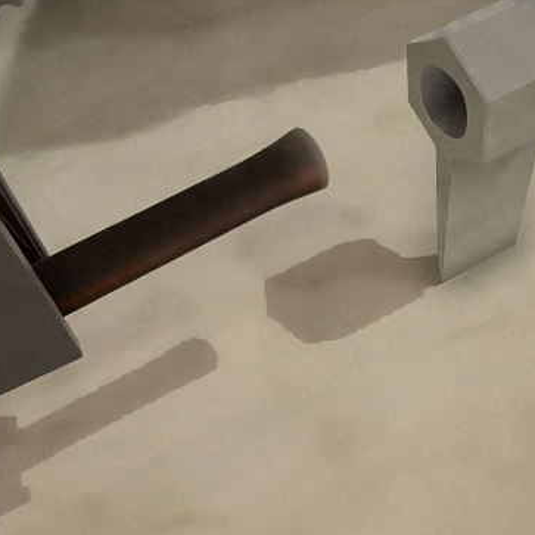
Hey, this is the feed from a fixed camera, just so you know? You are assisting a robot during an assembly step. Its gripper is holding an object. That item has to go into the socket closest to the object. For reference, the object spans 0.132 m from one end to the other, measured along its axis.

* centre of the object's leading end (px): (316, 155)
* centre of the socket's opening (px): (442, 102)
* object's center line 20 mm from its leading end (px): (215, 205)
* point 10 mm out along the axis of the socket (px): (395, 124)
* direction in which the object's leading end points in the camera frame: [0.88, -0.46, 0.16]
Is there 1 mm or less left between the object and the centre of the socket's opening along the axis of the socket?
no
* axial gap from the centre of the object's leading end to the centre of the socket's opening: 25.2 mm
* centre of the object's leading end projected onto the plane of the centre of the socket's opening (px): (437, 97)
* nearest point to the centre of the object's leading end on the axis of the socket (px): (321, 160)
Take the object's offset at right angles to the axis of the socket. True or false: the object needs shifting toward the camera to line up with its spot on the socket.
True
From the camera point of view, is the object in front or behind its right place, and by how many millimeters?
Behind, 1.1 mm
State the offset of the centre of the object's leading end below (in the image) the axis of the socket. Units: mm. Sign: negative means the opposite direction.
-1.2
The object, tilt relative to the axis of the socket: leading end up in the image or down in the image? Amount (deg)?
1° up
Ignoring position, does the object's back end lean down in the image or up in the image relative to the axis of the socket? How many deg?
1° down
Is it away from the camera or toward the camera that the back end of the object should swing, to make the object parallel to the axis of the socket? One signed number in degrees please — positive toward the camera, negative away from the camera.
0
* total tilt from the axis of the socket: 1°
